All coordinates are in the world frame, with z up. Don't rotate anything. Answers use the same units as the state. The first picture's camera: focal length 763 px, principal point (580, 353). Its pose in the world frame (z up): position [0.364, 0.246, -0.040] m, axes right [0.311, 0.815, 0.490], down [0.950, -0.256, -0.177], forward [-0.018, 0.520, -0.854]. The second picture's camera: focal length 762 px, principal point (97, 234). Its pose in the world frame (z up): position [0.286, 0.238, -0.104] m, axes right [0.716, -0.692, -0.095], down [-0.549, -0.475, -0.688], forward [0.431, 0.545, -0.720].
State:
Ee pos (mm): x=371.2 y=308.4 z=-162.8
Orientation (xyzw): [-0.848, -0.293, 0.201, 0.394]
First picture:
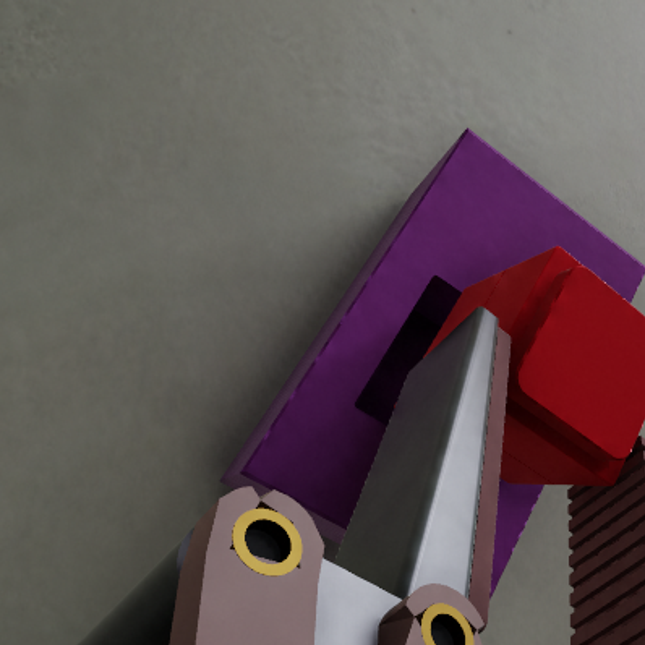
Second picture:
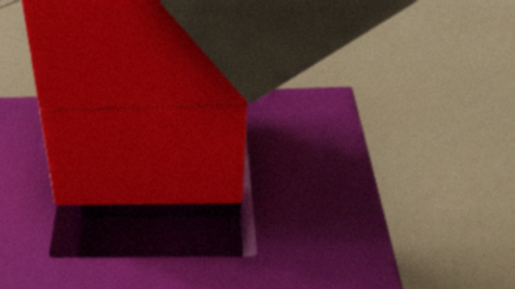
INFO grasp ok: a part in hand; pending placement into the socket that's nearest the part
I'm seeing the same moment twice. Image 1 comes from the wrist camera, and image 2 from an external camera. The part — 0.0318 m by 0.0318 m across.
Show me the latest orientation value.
[-0.848, -0.293, 0.201, 0.394]
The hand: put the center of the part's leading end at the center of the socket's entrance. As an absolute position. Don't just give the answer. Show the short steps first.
Now at x=371.2 y=308.4 z=-162.8
Move by x=-3.1 y=-3.4 z=-4.8
x: 371.2 - 3.1 = 368.1
y: 308.4 - 3.4 = 305.0
z: -162.8 - 4.8 = -167.6
Answer: x=368.1 y=305.0 z=-167.6
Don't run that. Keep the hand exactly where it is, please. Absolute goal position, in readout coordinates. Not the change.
x=371.2 y=308.4 z=-162.8
